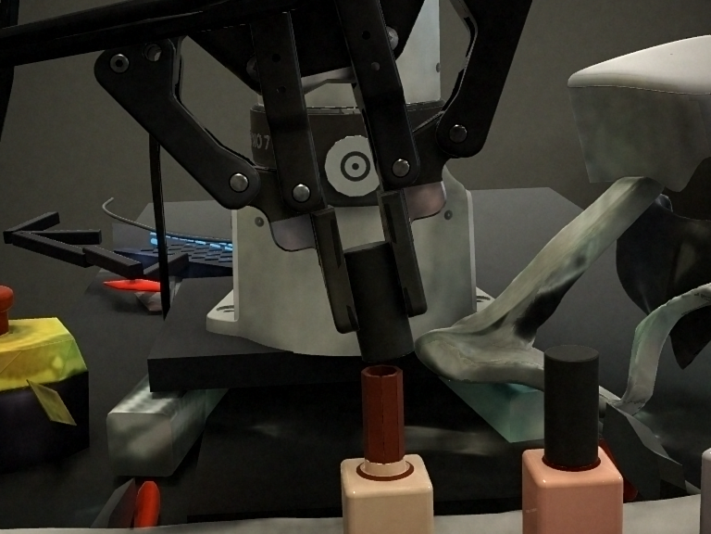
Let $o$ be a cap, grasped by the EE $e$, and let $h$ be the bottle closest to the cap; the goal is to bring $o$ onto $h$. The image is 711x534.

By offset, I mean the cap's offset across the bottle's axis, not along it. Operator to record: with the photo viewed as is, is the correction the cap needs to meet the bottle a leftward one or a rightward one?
Leftward
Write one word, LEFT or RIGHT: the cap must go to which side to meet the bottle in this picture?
LEFT
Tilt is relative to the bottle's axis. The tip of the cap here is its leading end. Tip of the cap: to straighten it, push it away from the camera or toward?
Away
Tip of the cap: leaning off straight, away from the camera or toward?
Toward
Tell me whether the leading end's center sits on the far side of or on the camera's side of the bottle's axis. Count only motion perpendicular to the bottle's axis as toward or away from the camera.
Far side
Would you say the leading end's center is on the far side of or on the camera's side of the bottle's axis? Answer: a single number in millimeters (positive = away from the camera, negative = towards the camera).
4.7
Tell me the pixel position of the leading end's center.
(388, 354)
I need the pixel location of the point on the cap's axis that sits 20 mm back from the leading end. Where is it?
(374, 292)
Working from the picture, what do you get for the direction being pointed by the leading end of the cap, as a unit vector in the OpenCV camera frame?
[0.22, 0.97, 0.11]
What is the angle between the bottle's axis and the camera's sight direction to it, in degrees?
72
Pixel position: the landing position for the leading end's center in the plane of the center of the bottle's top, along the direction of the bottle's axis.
(389, 366)
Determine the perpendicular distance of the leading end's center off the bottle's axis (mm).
5.3
